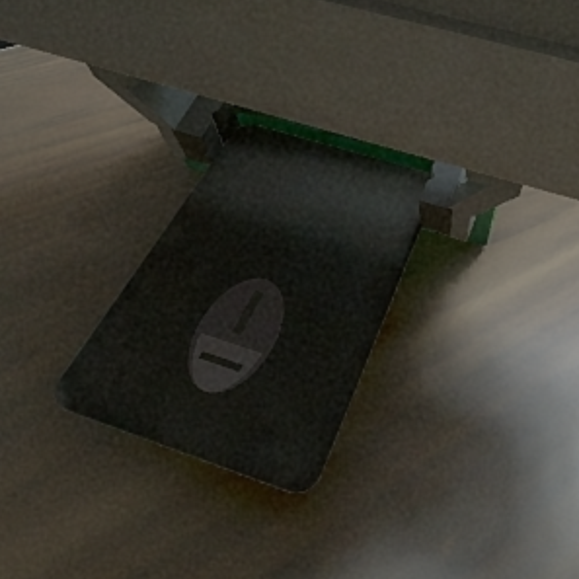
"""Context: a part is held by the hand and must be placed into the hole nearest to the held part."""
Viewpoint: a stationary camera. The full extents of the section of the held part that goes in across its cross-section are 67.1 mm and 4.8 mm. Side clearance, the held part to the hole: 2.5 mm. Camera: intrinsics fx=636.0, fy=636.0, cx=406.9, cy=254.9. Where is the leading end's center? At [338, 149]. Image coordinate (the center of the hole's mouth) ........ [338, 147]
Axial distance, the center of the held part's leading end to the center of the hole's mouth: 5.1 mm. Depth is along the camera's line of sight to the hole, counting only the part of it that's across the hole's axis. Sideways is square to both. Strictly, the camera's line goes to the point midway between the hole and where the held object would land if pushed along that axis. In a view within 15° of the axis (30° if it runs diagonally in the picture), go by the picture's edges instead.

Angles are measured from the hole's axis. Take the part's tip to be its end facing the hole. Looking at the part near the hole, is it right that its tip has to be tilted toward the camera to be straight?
No
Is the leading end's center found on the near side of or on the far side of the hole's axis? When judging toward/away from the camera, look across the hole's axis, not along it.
near side
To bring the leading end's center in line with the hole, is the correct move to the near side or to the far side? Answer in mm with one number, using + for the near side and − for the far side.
-5
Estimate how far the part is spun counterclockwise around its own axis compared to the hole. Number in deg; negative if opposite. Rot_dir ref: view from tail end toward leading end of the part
-1
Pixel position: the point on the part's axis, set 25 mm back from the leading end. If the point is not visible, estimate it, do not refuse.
[306, 208]
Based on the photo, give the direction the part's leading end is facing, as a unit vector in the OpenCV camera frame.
[0.31, -0.77, 0.56]
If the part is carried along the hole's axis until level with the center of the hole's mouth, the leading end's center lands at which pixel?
[344, 139]
